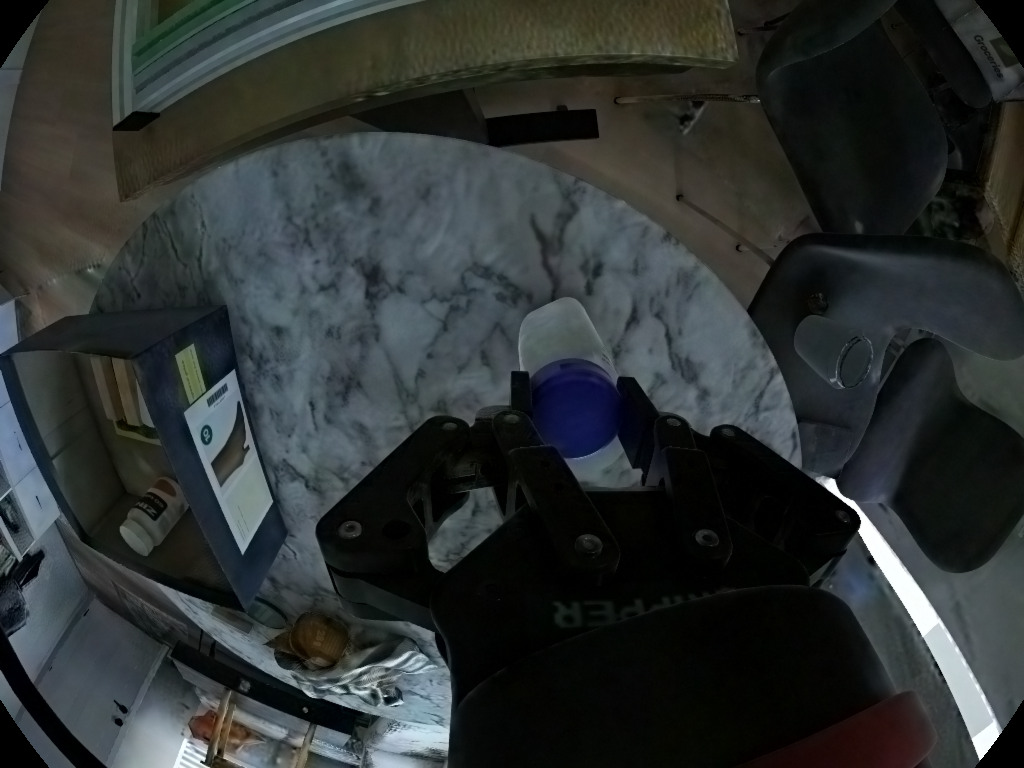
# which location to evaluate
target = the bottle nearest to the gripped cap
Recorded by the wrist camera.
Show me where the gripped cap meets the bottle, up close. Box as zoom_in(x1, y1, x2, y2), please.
zoom_in(430, 300, 670, 540)
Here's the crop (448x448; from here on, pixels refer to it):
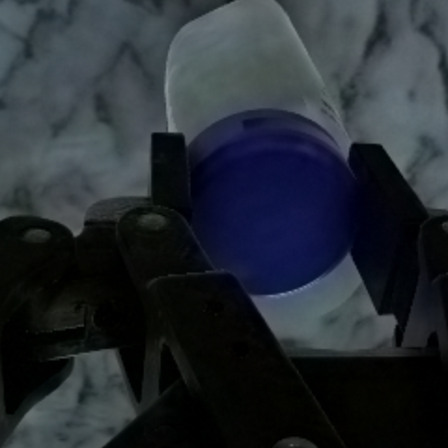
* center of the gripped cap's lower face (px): (260, 187)
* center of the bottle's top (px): (295, 265)
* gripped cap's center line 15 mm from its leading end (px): (269, 221)
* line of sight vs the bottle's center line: 35°
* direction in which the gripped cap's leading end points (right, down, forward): [0.00, -0.44, 0.90]
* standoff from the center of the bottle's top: 0.3 cm
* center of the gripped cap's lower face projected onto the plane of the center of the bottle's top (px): (258, 182)
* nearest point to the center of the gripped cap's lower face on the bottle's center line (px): (297, 271)
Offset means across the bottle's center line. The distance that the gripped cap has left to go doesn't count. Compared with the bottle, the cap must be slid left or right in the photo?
Right
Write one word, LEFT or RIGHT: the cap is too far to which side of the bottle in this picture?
LEFT
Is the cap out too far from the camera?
No
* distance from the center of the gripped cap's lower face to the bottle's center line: 2.5 cm
